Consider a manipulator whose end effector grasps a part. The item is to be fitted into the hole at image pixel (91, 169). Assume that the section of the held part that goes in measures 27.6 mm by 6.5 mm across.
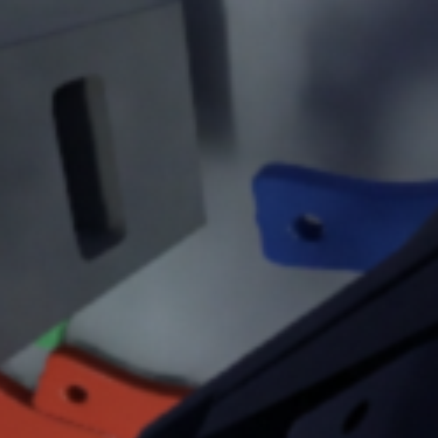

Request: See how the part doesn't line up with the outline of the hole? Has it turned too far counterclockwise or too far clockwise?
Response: counterclockwise

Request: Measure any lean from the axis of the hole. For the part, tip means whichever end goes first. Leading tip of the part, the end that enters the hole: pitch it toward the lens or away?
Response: Away

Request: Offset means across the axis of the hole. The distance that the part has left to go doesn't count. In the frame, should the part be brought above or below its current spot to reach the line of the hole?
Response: Above

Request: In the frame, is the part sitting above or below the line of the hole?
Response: Below

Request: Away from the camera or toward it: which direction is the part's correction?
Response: Toward the camera.

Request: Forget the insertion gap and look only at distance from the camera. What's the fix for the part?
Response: Move it toward the camera.
